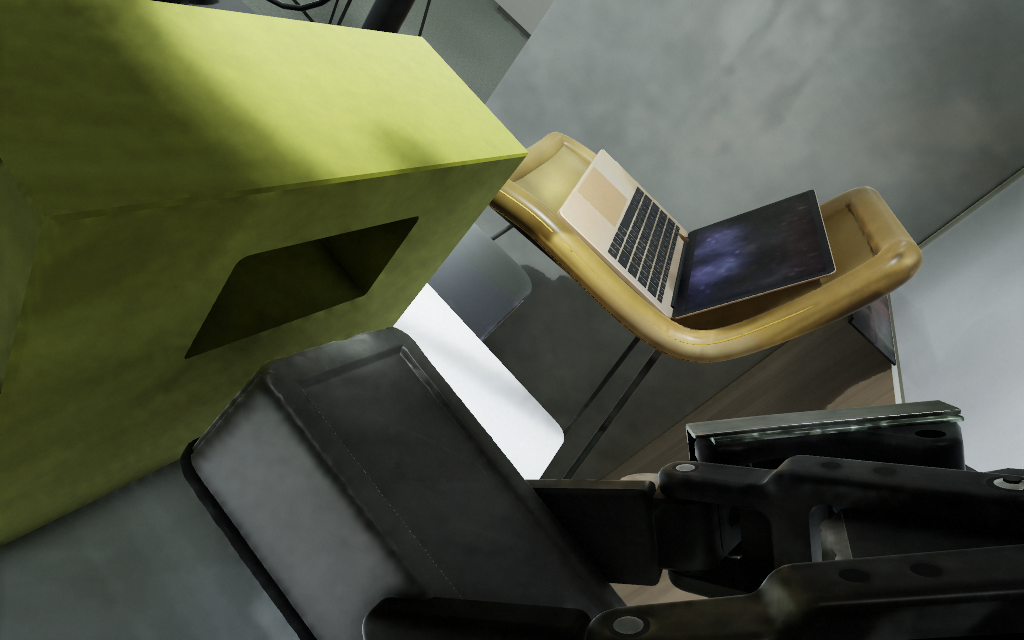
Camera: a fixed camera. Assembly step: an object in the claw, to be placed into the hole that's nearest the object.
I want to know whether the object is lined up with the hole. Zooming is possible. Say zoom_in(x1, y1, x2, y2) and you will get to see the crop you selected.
zoom_in(70, 70, 640, 640)
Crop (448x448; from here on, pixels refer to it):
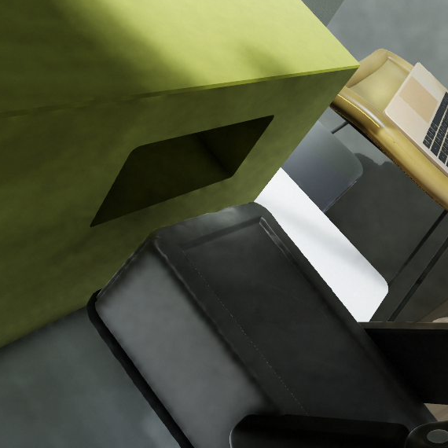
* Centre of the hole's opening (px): (191, 165)
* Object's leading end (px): (177, 241)
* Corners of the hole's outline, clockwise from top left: (129, 148), (277, 113), (232, 177), (88, 228)
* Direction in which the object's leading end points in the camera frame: [-0.64, -0.76, 0.13]
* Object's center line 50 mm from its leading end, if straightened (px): (291, 386)
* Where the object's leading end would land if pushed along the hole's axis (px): (150, 207)
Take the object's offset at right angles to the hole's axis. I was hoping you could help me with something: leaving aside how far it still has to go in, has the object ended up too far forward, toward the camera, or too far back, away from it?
back
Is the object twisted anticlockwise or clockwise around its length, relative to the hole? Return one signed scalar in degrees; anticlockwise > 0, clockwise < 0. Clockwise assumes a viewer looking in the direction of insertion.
-12
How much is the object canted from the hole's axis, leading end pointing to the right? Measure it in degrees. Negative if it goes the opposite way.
1
